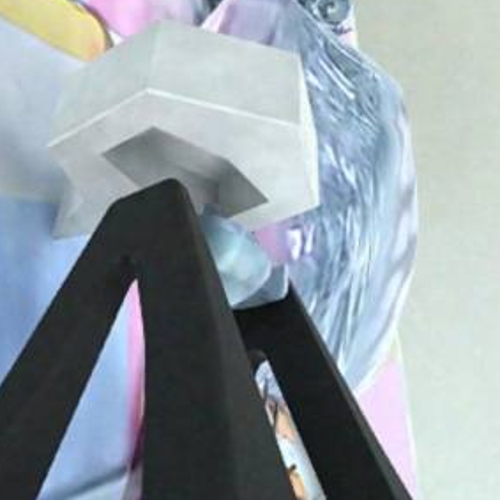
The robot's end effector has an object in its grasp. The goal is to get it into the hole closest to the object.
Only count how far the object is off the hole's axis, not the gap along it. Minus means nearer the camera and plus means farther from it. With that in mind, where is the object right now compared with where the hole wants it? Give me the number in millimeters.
-2.4 mm

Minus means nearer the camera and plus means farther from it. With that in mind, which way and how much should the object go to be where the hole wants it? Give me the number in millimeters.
+2.4 mm

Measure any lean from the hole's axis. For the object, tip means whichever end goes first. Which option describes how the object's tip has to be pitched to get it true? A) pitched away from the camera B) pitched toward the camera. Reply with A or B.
B

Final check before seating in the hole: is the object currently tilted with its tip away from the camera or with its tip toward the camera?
It is tilted with its tip 2° away from the camera.

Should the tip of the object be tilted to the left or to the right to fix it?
The tip should be tilted to the left.

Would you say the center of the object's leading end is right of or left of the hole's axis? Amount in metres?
right, 0.0052 m
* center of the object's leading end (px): [210, 207]
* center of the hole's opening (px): [187, 178]
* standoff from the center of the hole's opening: 0.0073 m
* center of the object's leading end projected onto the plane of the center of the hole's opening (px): [213, 174]
